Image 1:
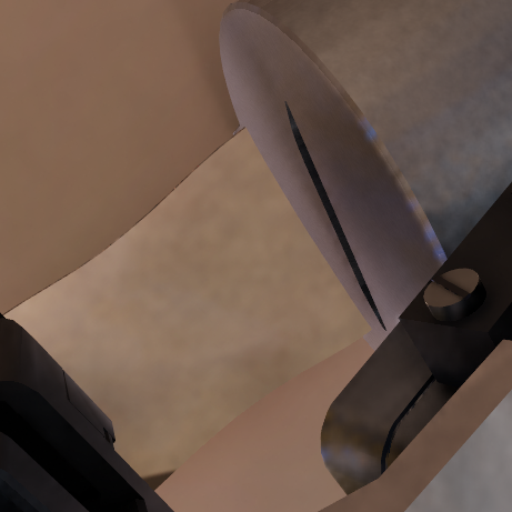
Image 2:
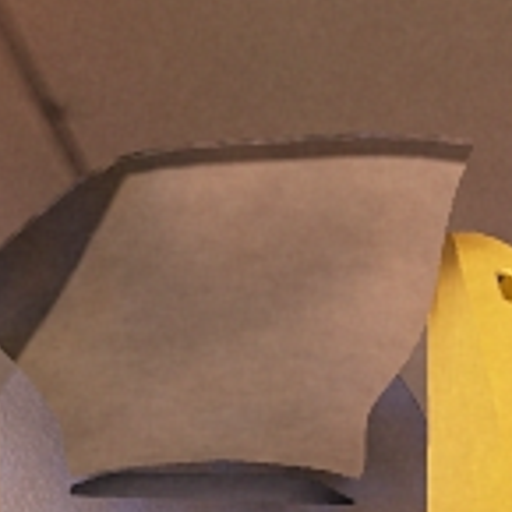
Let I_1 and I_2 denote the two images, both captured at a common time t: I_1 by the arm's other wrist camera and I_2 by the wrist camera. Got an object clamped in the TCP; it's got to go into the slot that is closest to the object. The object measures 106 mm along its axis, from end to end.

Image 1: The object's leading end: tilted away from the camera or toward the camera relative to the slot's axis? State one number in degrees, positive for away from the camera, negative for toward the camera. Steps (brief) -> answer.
If it were straight, the object would be seen about 78° from end-on
It's seen about 80° from end-on
Its rear end leans 80 - 78 = 2° away from the camera, so its leading end points toward the camera
=> -2
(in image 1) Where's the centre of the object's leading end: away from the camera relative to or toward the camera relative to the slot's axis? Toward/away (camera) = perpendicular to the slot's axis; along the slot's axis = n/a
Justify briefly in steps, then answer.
Image 1: leading end at x=312, y=231, slot at x=335, y=222
Image 2: leading end at x=215, y=468, slot at x=213, y=486
Let g be the gap along the axis, d the offset away from image 1's camera, and s the offset downward in image 1
s ≈ -0.9 mm
In image 1 it looks 5.1 mm out along the axis: 0.97 g + 0.23 d = 5.1
In image 2 it looks -0.9 mm across the axis (right is positive): -0.69 d - 0.72 s = -0.9
Solving: g = 4.7 mm, d = 2.2 mm
=> Away
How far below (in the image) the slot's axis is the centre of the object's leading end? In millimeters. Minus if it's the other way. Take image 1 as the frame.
-0.9
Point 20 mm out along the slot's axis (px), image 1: x=254, y=272
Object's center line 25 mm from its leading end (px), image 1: x=217, y=300
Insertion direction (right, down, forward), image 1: [0.85, -0.52, -0.04]
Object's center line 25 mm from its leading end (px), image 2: x=216, y=426
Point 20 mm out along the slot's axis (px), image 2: x=224, y=455
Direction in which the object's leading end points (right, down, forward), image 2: [0.00, 0.35, 0.94]
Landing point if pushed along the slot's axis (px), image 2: x=213, y=475
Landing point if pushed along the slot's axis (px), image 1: x=331, y=220
